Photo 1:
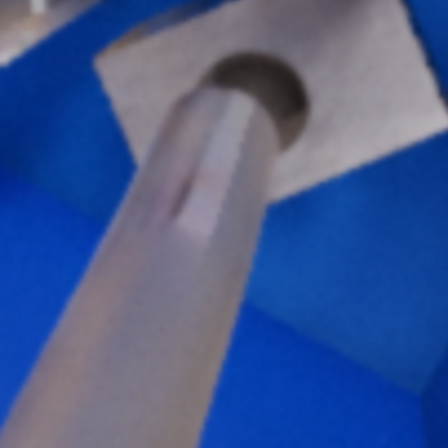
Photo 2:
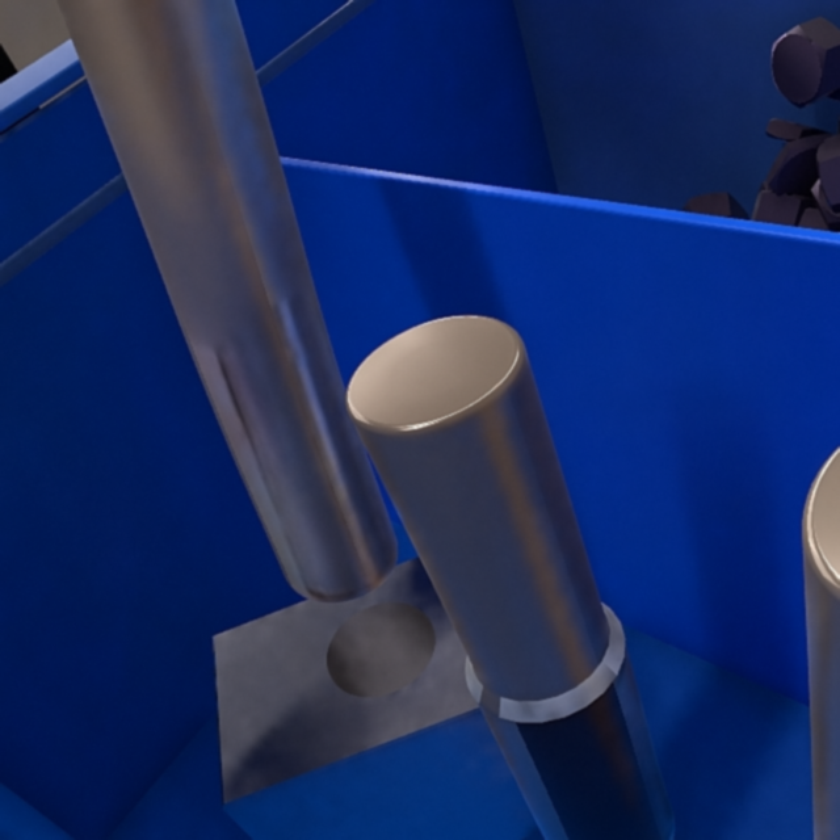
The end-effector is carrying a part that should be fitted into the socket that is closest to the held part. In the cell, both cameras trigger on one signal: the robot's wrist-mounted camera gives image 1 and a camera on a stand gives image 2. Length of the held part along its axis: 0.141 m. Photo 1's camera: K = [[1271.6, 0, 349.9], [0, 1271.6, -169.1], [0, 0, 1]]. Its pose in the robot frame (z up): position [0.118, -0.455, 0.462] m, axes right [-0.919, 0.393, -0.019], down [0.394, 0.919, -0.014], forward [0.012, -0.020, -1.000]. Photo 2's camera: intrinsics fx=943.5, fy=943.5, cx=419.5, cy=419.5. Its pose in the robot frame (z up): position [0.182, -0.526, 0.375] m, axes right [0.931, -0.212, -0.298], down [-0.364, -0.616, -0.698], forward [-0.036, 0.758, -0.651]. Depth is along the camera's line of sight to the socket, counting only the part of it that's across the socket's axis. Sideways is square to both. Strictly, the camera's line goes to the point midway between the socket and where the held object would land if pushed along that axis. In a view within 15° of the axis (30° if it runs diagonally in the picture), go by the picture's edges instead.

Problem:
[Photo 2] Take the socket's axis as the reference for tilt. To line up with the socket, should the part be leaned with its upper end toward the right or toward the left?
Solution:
Its upper end should be leaned toward the left.
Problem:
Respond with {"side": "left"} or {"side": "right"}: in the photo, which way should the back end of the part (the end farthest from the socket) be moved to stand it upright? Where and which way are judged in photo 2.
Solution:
{"side": "left"}
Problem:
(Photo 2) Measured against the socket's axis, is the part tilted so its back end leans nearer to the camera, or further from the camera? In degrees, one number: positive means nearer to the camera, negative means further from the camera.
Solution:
-7
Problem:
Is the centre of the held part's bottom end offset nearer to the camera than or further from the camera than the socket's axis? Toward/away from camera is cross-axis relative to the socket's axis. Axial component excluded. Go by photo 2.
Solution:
Nearer
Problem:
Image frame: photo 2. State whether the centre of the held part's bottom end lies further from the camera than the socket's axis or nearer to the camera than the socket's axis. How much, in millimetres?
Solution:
1.7 mm nearer
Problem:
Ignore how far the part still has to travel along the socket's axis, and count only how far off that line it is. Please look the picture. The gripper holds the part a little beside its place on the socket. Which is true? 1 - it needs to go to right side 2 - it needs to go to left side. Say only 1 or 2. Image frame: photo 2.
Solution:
2
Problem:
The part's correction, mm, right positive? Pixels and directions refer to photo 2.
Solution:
-1.7 mm
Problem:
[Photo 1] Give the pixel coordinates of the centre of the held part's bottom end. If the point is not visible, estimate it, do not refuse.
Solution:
(220, 135)
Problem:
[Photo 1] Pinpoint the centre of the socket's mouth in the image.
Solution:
(250, 106)
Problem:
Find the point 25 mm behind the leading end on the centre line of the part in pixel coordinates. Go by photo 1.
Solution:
(190, 211)
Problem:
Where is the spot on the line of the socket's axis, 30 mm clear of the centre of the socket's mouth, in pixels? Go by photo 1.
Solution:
(231, 147)
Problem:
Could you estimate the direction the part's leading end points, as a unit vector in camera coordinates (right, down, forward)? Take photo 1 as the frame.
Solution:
[0.06, -0.18, 0.98]
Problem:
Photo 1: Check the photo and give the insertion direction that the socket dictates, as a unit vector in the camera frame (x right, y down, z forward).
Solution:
[0.02, 0.01, 1.00]
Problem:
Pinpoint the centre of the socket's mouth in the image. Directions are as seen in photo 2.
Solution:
(380, 647)
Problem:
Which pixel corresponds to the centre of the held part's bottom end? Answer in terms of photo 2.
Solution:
(344, 568)
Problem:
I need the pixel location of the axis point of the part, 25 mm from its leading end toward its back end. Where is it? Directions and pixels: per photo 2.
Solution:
(300, 441)
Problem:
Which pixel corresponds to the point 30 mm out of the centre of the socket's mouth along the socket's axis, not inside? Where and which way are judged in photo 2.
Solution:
(318, 544)
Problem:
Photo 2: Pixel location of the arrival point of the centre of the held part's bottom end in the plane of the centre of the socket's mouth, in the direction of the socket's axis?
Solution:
(392, 649)
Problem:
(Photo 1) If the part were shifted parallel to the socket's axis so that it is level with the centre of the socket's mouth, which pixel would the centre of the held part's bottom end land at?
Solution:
(237, 104)
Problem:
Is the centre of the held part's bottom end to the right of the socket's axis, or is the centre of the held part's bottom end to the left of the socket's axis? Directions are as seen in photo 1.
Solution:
Left
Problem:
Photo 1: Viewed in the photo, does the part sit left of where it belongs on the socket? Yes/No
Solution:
Yes
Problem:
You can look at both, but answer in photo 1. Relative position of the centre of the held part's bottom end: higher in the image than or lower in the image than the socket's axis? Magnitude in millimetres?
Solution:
0.4 mm higher
